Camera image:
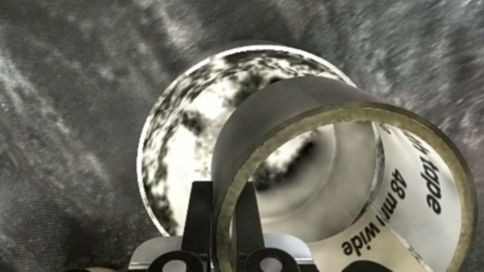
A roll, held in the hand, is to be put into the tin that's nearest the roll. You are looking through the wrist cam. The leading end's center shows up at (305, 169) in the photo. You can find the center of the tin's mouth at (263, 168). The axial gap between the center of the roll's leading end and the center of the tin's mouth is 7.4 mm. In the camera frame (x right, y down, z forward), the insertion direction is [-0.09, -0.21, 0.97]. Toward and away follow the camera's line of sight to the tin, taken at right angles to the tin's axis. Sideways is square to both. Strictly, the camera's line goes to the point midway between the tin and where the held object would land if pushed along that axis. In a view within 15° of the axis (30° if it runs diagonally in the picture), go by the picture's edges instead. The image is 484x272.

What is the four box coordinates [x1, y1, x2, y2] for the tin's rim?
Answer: [142, 49, 376, 270]

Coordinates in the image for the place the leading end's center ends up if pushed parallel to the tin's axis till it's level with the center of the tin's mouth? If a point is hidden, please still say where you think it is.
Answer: (301, 162)

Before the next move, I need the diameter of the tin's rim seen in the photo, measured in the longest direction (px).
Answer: 237 px

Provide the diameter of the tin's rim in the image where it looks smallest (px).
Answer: 217 px

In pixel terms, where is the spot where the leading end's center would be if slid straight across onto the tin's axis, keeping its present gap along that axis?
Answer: (265, 175)

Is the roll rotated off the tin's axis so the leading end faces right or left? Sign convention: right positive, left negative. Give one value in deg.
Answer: -0.9

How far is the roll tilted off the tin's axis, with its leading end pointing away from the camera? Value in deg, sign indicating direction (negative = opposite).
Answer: 0.4

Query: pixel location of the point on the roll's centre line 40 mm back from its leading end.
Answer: (338, 219)

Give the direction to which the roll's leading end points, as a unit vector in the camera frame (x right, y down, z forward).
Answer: [-0.10, -0.20, 0.98]

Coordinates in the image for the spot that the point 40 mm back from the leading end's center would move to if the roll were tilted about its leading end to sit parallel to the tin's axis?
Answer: (336, 220)

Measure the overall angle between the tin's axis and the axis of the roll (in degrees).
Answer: 1.0°
